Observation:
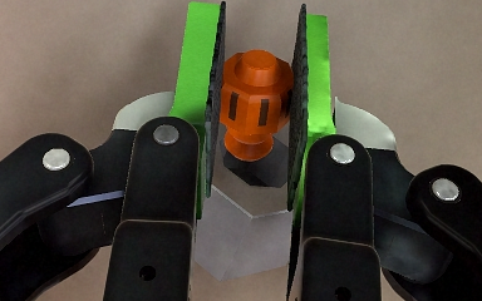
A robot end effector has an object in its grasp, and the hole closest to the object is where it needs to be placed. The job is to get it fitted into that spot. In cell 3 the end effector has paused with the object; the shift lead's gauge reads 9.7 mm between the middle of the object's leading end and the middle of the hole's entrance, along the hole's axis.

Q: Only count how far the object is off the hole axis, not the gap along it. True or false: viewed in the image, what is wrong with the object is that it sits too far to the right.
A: False
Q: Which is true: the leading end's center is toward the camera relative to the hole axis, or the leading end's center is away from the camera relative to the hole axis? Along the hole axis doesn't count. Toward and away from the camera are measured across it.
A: Toward
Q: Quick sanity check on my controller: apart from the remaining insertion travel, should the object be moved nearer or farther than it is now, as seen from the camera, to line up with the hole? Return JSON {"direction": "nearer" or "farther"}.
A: {"direction": "farther"}
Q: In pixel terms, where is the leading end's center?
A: (247, 148)
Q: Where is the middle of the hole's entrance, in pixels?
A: (258, 156)
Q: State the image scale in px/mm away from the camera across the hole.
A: 2.3
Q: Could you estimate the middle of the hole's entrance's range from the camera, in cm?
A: 18.8 cm
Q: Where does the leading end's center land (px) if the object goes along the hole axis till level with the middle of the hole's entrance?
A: (236, 172)
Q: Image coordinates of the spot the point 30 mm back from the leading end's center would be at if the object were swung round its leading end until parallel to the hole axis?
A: (286, 64)
